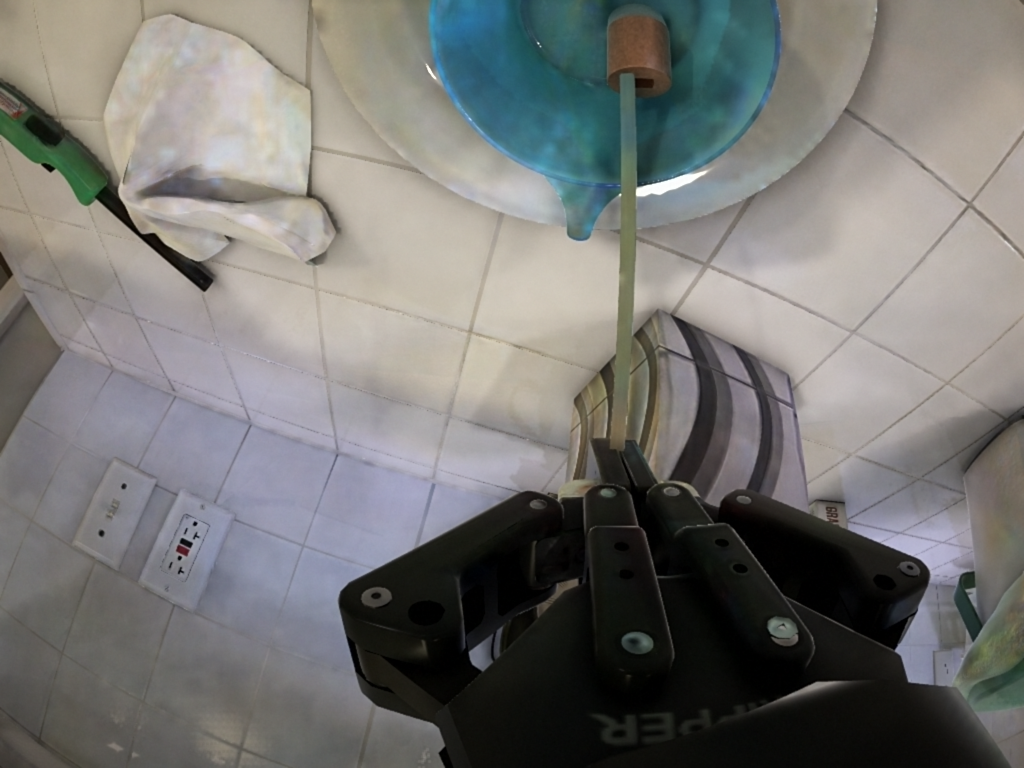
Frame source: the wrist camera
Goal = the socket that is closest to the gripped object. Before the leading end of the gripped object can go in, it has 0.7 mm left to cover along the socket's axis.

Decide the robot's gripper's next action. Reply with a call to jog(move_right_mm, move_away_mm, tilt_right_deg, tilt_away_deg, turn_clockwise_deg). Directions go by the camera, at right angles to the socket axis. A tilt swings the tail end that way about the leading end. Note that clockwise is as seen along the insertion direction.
jog(3.9, 6.6, -1, -7, 7)

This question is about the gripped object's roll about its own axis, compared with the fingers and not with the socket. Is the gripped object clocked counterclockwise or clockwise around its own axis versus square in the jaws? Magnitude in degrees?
Hard to tell from this view: somewhere between 3.0° counterclockwise and 34.0° counterclockwise. I'd look again from closer, or from another side.

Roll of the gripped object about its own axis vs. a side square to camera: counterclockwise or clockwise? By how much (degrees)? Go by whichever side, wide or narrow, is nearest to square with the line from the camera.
Hard to tell from this view: probably between 0.0° and 31.0° counterclockwise. I'd look again from closer, or from another side.
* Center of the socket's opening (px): [639, 83]
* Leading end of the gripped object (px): [627, 74]
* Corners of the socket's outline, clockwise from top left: [624, 77], [654, 78], [653, 88], [625, 87]
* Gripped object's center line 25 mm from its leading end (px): [628, 146]
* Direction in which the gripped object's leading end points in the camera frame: [0.02, -0.98, -0.20]
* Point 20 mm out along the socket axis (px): [639, 135]
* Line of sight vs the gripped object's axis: 65.5°
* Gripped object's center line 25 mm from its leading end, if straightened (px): [626, 142]
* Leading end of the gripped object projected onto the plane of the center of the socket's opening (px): [627, 72]
